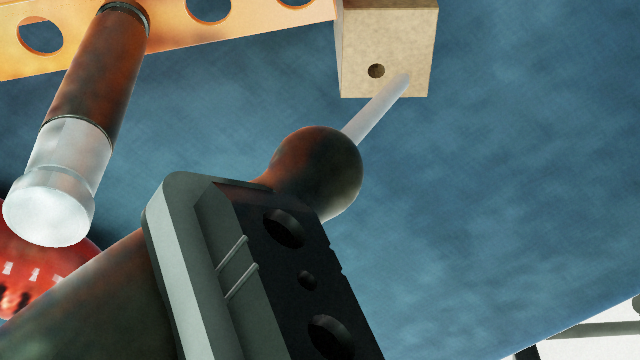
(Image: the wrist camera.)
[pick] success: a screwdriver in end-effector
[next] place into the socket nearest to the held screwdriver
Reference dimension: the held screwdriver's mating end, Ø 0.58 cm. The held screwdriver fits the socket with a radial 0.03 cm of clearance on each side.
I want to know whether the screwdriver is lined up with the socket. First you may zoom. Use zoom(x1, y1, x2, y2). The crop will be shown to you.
zoom(330, 10, 490, 170)
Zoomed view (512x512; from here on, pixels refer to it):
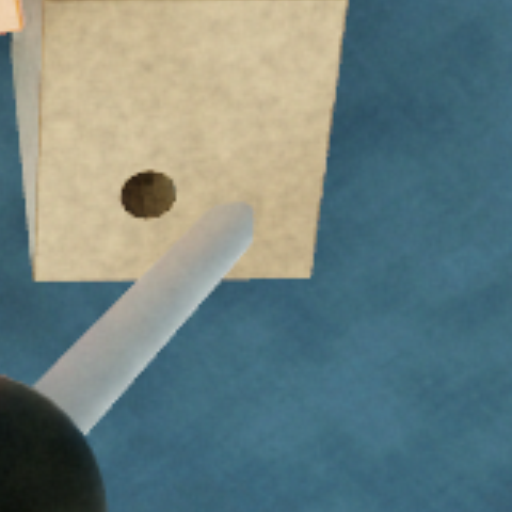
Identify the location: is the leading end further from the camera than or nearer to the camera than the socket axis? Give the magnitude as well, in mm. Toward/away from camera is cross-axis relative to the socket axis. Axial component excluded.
4 mm nearer
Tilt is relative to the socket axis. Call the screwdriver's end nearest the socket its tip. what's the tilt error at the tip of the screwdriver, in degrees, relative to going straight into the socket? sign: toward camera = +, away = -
-22°
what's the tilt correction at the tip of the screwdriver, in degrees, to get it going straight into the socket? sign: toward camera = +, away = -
+22°
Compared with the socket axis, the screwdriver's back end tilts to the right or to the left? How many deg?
17° left
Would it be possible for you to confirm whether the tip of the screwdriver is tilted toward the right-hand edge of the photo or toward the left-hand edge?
It is tilted toward the right-hand edge.
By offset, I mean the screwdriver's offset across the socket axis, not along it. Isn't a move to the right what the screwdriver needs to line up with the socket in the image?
No
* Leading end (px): x=242, y=213
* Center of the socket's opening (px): x=148, y=195
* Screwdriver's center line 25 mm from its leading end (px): x=181, y=278
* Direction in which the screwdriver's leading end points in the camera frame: [0.34, -0.38, 0.86]
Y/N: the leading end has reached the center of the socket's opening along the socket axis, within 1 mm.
No
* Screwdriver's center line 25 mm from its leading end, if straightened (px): x=274, y=352
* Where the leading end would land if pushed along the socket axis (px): x=226, y=148
